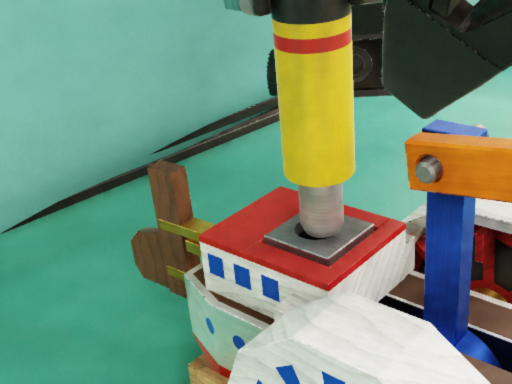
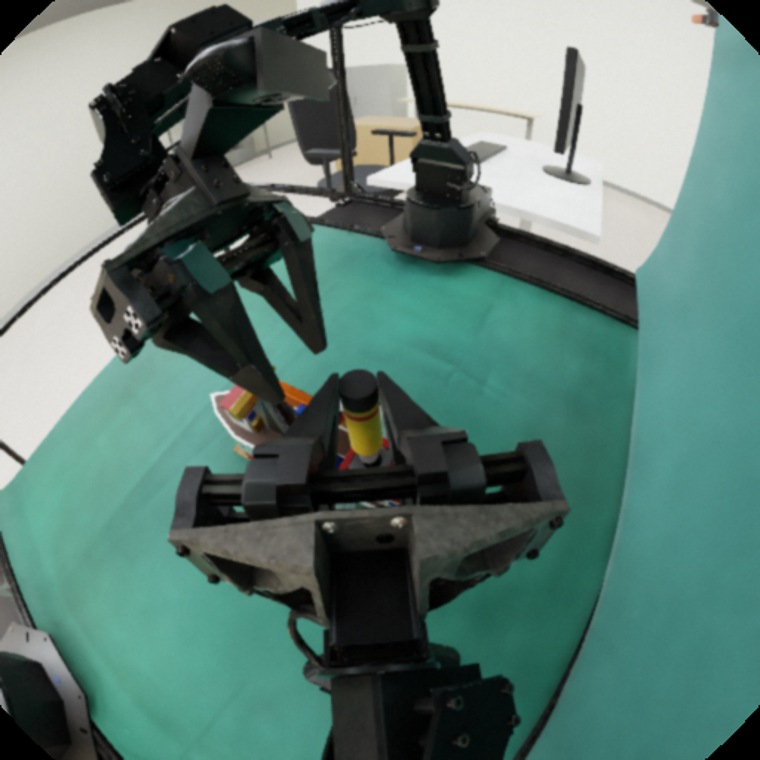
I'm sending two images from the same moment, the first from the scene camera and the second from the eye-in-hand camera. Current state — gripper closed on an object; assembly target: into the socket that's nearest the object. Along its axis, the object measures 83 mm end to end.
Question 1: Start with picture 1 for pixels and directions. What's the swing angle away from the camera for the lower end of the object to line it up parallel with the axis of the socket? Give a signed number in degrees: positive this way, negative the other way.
-2.6
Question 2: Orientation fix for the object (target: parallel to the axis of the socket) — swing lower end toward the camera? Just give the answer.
yes
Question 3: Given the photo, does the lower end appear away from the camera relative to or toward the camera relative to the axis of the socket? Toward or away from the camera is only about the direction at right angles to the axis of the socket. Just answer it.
toward
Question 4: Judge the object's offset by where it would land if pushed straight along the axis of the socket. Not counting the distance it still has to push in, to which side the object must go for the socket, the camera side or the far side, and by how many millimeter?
To the far side, 2 mm.
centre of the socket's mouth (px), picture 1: (316,228)
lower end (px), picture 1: (322,228)
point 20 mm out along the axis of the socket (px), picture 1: (313,173)
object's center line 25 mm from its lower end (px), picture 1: (318,159)
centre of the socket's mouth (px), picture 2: (372,460)
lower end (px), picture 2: (369,456)
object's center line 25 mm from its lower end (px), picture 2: (366,439)
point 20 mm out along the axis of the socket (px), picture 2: (370,447)
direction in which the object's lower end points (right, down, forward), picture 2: [0.05, 0.67, 0.74]
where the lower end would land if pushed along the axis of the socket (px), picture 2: (369,457)
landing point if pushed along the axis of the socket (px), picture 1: (322,231)
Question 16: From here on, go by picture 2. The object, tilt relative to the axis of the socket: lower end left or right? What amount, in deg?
right, 0.1°
